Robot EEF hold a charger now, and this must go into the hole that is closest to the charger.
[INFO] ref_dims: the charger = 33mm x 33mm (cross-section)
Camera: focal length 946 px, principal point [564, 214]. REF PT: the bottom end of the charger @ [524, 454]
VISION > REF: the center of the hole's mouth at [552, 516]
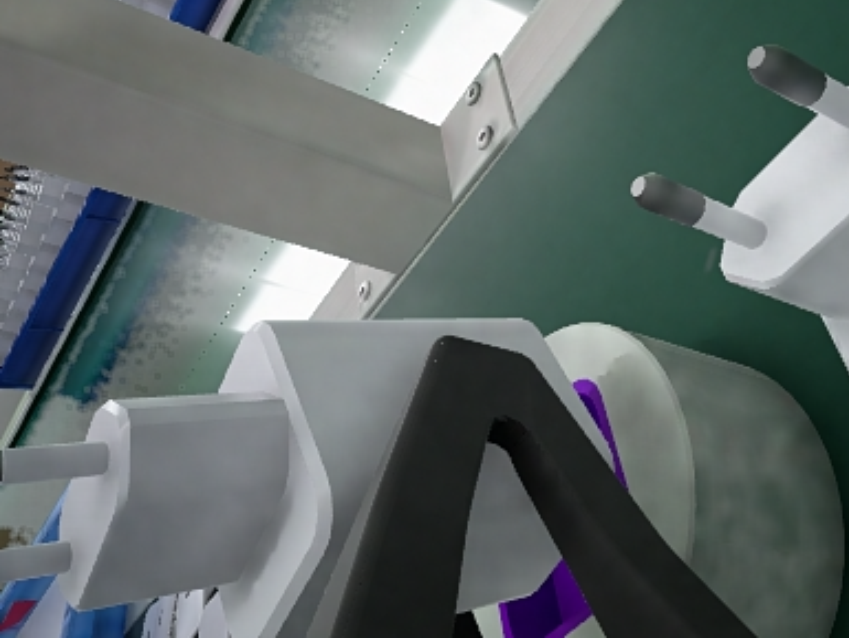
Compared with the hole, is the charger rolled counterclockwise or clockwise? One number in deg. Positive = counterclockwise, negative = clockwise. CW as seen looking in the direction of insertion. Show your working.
Across its leading end, its midline runs from [481, 373] to [574, 547]
Matched to the hole, that would run from [486, 366] to [568, 554]
So it's rolled about 7° counterclockwise
So: 7

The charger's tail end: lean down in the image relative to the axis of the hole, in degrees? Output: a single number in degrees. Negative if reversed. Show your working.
Leading end at [524, 454]
50 mm back along its center line: [197, 495]
If it were straight, that would be at [202, 391]
The difference has a component of 102.8 px down in the image
At about 8.52 px/mm, that's 102.8 / 8.52 = 12.1 mm
Its tail end leans asin(12.1 / 50) = 14° that way, so its leading end points up in the image
So: 14

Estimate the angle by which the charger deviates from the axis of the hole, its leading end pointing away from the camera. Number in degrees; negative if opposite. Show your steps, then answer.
If it were straight, the charger would be seen about 56° from end-on
It's seen about 52° from end-on
Its tail end leans 56 - 52 = 4° towards the camera, so its leading end points away from the camera
So: 4

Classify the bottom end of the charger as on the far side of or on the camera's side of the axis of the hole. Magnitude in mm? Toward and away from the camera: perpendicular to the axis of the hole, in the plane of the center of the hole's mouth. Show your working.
Leading end at [524, 454], hole at [552, 516]
Gap along the axis ≈ 18.5 mm
Pushed straight in, it lands at [616, 472]
Its miss has a component of 56.5 px towards the camera
Scale that way ≈ 3.59 px/mm
Offset = 56.5 / 3.59 = 15.7 mm
So: Camera's side, 15.7 mm

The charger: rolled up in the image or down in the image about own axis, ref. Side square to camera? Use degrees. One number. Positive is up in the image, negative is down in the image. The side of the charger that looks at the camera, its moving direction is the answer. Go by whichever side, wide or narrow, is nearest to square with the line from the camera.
34

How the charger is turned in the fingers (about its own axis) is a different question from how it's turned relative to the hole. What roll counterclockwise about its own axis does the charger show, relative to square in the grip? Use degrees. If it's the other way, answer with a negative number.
6

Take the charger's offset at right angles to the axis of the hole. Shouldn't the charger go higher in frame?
No

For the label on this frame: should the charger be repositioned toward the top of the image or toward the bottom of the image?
Bottom
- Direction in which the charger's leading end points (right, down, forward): [0.76, 0.07, 0.65]
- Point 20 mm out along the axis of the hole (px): [454, 501]
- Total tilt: 15°
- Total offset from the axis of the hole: 18.1 mm
